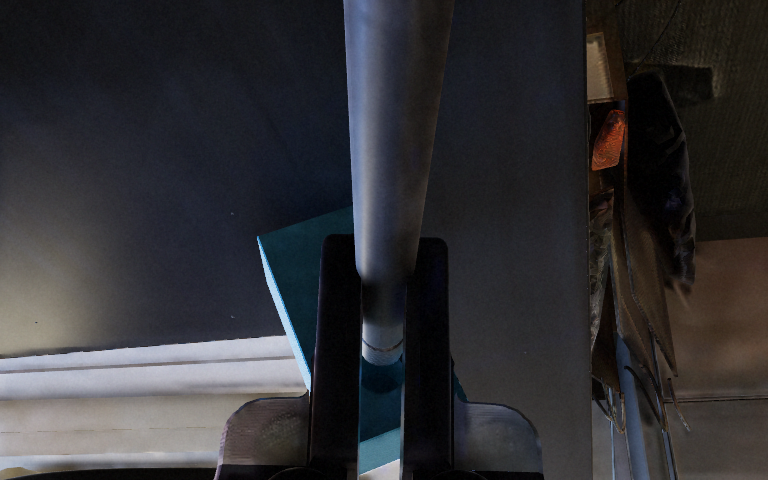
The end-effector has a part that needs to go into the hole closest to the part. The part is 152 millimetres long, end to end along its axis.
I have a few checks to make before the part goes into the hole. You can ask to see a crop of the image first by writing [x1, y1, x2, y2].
[290, 250, 470, 430]
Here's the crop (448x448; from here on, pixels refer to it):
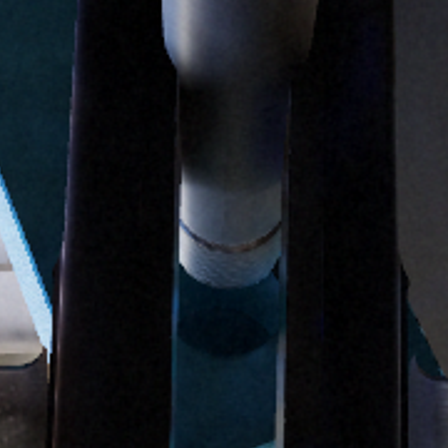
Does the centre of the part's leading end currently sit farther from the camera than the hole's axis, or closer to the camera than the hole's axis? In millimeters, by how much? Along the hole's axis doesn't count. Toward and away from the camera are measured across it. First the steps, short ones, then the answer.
Leading end at (227, 241), hole at (223, 301)
Gap along the axis ≈ 5.9 mm
Pushed straight in, it lands at (225, 268)
Its miss has a component of 33.2 px farther from the camera
Scale that way ≈ 10.81 px/mm
Offset = 33.2 / 10.81 = 3.1 mm
Answer: 3.1 mm farther
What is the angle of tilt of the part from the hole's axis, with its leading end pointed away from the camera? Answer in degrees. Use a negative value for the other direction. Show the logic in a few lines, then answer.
If it were straight, the part would be seen about 23° from end-on
It's seen about 14° from end-on
Its rear end leans 23 - 14 = 9° closer to the camera, so its leading end points farther from the camera
Answer: 9
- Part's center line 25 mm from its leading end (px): (231, 156)
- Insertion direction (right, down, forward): [-0.02, 0.51, 0.86]
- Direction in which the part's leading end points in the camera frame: [-0.02, 0.37, 0.93]
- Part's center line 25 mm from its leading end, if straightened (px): (233, 109)
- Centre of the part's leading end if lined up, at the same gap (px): (224, 275)
